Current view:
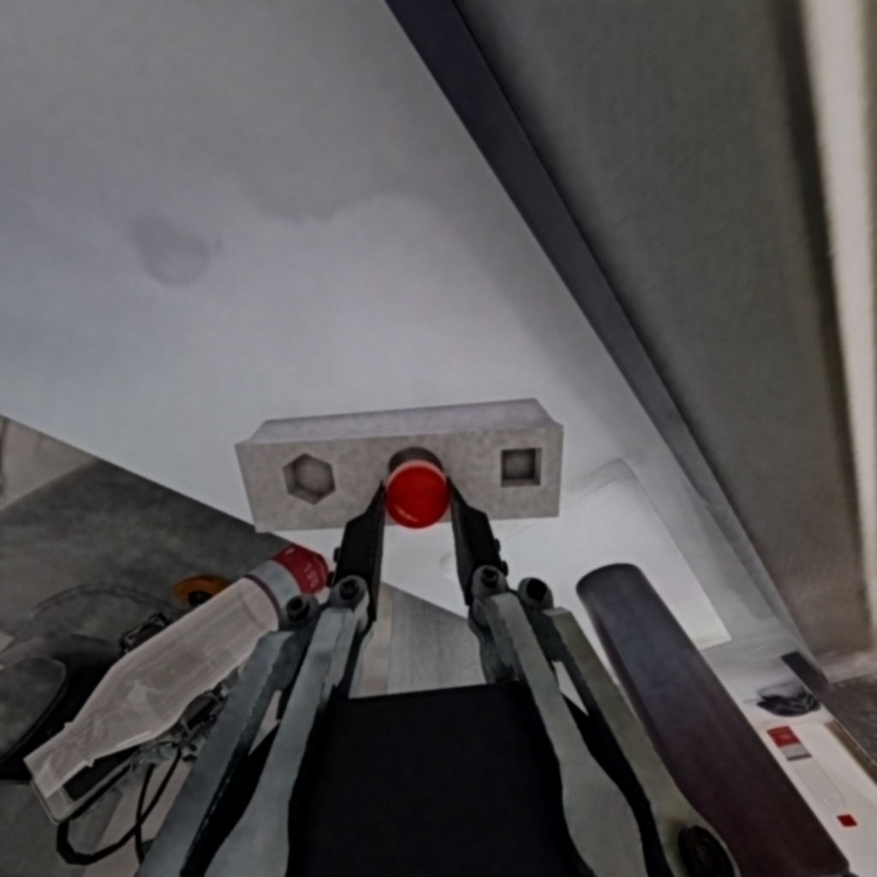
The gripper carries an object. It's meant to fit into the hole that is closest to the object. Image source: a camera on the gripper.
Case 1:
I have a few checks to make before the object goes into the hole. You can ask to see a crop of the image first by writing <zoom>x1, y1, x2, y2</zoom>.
<zoom>350, 420, 480, 550</zoom>
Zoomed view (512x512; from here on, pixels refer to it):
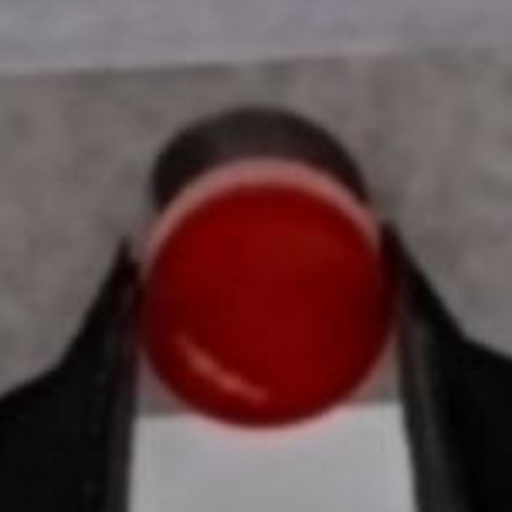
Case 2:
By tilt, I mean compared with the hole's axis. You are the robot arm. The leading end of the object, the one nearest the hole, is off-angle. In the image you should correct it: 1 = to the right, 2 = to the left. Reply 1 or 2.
1
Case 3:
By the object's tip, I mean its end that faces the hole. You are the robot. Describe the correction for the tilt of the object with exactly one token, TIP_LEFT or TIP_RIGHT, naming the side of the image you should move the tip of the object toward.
TIP_RIGHT
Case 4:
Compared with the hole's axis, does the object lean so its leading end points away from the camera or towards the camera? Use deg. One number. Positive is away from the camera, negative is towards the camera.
2
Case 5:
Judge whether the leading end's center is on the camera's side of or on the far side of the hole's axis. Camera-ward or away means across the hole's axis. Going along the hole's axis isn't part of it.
far side
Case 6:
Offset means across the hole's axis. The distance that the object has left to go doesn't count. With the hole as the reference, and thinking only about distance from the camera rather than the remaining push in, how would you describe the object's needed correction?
Closer to the camera
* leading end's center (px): [264, 266]
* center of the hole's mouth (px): [254, 212]
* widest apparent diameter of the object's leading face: 231 px
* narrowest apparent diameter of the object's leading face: 210 px
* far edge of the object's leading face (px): [243, 369]
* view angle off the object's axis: 24°
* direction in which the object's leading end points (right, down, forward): [-0.10, -0.24, 0.97]
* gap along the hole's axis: 13.4 mm
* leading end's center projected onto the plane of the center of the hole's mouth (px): [270, 228]
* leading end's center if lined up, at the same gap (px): [246, 249]
